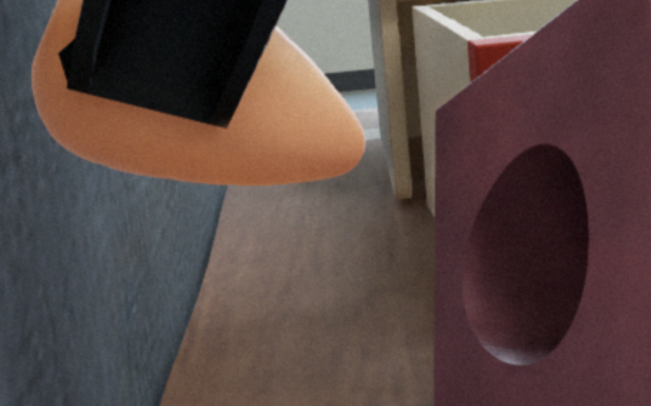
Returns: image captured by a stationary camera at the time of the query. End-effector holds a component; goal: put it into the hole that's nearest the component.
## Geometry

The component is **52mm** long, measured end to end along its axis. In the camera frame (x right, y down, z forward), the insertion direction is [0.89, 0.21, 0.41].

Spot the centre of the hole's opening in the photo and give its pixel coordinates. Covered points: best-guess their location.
(521, 254)

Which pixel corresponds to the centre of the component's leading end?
(361, 153)

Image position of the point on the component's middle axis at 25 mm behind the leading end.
(221, 98)

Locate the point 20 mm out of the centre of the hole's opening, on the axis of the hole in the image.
(411, 233)

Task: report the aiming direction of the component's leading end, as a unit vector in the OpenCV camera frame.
[0.86, 0.35, 0.36]

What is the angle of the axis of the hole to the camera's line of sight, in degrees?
57 degrees

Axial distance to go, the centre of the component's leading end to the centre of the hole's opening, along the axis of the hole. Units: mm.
24.0 mm

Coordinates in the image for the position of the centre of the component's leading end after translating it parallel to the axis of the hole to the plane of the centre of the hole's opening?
(484, 181)

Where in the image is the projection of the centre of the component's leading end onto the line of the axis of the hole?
(387, 228)

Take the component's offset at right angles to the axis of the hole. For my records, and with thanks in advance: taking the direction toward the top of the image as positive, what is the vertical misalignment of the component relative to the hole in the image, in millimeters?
+10.6 mm

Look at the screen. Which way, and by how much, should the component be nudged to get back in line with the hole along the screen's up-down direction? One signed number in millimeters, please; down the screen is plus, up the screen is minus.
+10.6 mm

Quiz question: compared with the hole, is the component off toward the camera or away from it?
Away from it

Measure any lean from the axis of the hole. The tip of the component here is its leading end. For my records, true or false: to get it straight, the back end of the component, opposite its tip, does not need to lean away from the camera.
True

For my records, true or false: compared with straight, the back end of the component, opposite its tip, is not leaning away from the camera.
False

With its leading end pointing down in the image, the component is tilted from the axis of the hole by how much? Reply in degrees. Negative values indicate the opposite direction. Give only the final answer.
8

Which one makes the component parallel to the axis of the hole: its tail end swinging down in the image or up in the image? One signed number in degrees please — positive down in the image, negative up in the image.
8

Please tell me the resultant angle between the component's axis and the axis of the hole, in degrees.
9 degrees
